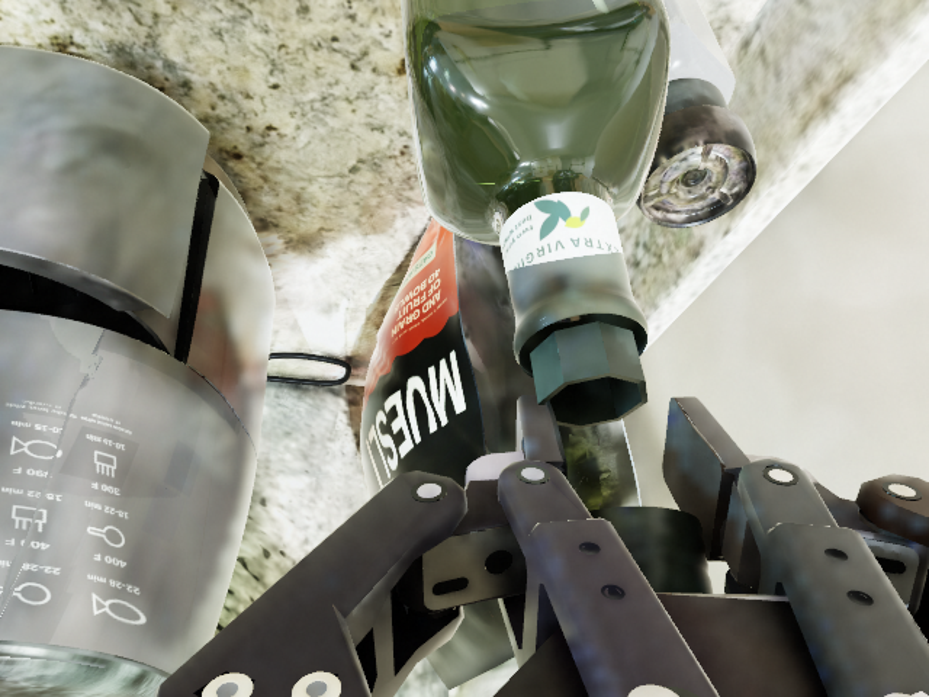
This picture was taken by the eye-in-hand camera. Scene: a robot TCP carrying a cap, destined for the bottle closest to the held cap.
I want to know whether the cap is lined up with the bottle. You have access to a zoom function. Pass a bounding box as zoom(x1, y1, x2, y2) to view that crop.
zoom(500, 280, 790, 570)
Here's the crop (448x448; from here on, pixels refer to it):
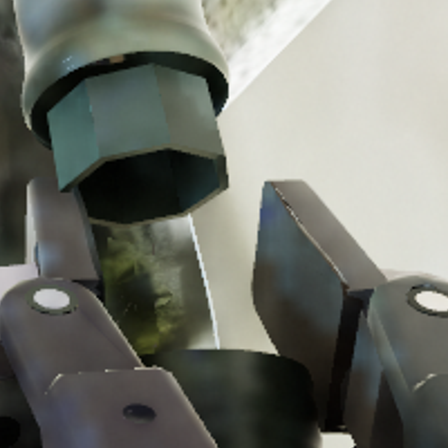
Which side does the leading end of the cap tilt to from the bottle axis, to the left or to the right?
Right
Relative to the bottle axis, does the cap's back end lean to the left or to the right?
Left
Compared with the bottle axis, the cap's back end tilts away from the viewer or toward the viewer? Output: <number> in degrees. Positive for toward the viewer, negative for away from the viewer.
-1
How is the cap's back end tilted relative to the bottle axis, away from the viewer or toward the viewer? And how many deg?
1 degree away
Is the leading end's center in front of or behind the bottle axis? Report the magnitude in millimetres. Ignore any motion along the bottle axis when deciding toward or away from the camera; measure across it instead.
4 mm behind
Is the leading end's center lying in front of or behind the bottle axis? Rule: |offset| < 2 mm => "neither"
Behind
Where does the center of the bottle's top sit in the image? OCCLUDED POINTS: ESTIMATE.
(146, 188)
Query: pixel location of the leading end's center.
(192, 384)
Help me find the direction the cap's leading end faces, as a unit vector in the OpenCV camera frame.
[0.01, -0.86, 0.51]
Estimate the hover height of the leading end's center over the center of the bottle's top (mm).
28
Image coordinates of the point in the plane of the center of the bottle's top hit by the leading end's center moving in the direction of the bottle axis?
(152, 200)
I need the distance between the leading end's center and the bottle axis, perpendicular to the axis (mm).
4
